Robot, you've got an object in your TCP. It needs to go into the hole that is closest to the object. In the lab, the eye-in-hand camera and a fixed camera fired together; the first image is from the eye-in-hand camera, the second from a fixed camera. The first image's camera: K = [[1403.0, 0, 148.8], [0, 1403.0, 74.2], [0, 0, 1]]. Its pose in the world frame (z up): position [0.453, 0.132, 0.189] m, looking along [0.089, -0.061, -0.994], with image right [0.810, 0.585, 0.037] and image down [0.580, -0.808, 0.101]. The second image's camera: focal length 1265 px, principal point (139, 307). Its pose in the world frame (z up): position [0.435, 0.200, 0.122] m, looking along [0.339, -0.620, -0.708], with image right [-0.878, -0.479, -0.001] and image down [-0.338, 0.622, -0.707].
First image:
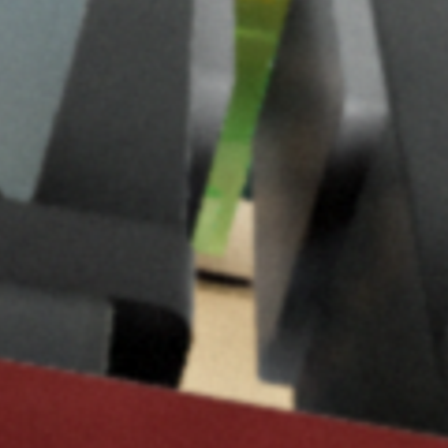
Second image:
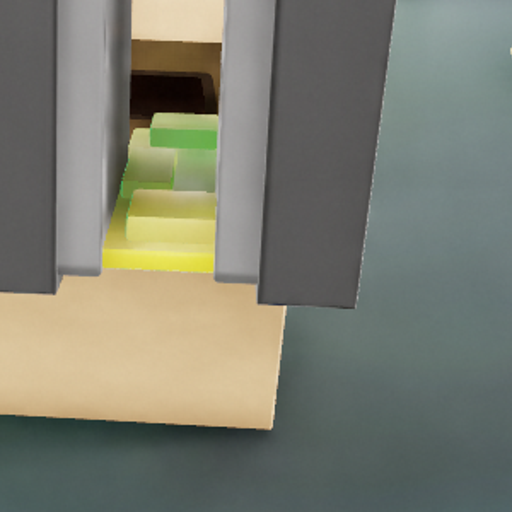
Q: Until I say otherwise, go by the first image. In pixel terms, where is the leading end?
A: (181, 251)
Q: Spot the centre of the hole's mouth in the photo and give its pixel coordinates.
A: (204, 275)
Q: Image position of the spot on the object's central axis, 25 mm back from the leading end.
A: (235, 45)
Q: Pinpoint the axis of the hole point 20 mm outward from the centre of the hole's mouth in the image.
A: (245, 83)
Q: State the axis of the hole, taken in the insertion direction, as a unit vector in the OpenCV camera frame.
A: [-0.20, 0.98, 0.09]
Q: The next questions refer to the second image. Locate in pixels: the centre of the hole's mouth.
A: (154, 95)
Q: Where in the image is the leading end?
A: (178, 128)
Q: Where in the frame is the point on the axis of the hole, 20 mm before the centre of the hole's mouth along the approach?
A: (138, 232)
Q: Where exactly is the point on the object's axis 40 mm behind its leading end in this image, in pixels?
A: (158, 249)
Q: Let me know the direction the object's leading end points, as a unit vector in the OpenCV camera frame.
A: [0.06, -0.34, 0.94]
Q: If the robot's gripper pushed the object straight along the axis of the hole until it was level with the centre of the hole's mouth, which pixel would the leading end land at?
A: (179, 119)
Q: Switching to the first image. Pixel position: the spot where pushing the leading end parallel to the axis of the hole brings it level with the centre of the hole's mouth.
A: (179, 264)
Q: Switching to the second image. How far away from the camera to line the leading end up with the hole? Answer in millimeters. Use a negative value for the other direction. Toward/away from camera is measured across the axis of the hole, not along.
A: -3
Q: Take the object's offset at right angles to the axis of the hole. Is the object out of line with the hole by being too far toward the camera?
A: No
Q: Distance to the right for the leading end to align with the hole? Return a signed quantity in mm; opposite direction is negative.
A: -3
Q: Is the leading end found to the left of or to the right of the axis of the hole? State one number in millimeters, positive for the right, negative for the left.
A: +3
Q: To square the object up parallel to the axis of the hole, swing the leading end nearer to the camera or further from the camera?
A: Nearer
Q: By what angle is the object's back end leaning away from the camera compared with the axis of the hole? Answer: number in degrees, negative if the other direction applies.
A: -25
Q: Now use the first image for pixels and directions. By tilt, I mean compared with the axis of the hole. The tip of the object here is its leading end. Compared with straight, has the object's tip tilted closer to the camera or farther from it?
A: Farther from the camera.
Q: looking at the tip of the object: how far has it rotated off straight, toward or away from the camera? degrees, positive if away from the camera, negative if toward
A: +25°
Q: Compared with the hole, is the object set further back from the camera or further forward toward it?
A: Further back
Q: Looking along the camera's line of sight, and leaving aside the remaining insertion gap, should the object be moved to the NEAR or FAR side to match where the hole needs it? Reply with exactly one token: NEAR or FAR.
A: NEAR
